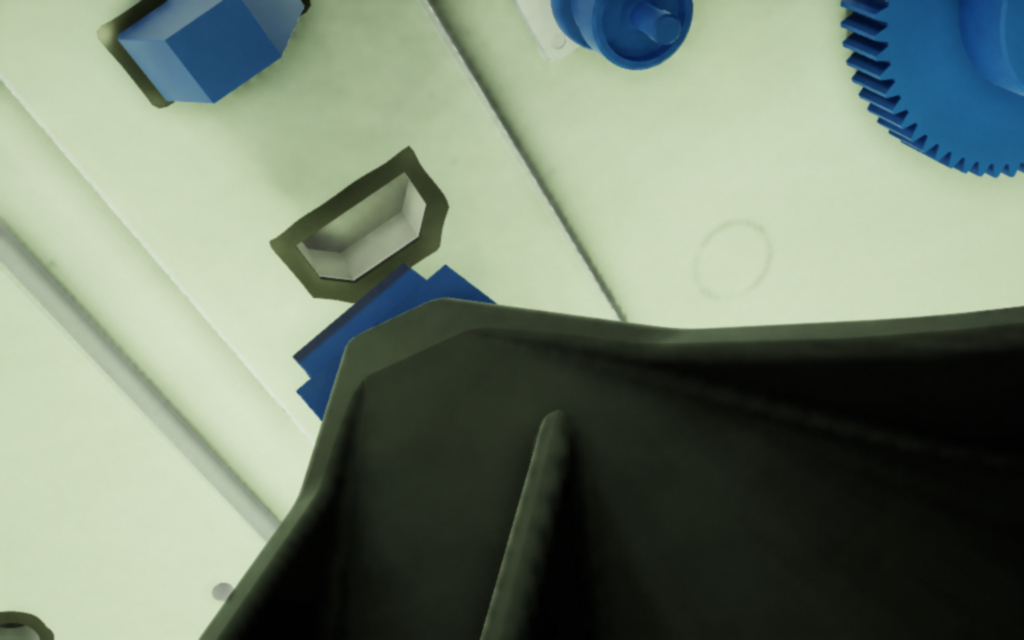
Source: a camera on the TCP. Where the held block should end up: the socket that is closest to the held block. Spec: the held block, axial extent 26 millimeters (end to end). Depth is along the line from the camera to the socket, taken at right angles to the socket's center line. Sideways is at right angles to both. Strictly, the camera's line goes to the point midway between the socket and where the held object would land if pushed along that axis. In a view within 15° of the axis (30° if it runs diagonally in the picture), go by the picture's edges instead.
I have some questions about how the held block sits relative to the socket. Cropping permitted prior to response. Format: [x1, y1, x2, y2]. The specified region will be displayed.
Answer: [210, 140, 550, 480]
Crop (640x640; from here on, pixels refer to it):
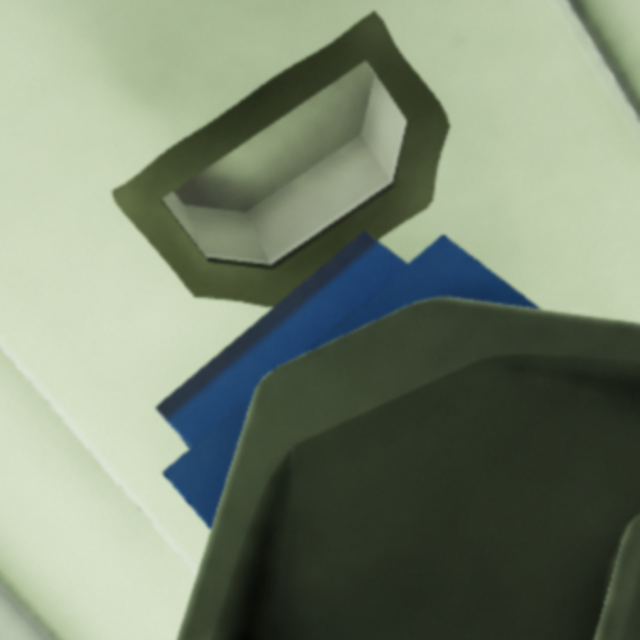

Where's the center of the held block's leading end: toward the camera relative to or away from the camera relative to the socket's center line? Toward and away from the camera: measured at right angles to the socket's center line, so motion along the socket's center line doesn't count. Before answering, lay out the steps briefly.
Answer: Leading end at [296, 362], socket at [299, 179]
Gap along the axis ≈ 31.8 mm
Pushed straight in, it lands at [210, 176]
Its miss has a component of 42.0 px toward the camera
Scale that way ≈ 12.3 px/mm
Offset = 42.0 / 12.3 = 3.4 mm
=> toward

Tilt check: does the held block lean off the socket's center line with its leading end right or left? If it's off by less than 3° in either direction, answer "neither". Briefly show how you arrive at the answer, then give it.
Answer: Leading end at [296, 362]
10 mm back along its center line: [358, 421]
If it were straight, that would be at [330, 436]
The difference has a component of 31.4 px right
At about 17.09 px/mm, that's 31.4 / 17.09 = 1.8 mm
Its back end leans asin(1.8 / 10) = 10° that way, so its leading end points left
=> left

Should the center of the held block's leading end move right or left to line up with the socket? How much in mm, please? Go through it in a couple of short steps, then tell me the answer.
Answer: Leading end at [296, 362], socket at [299, 179]
Gap along the axis ≈ 31.8 mm
Pushed straight in, it lands at [210, 176]
Its miss has a component of 77.7 px left
Scale that way ≈ 13.41 px/mm
Offset = 77.7 / 13.41 = 5.8 mm
=> right, 5.8 mm

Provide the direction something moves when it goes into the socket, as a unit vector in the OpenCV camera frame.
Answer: [-0.30, -0.42, 0.85]

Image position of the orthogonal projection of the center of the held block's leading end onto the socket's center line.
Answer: [400, 362]
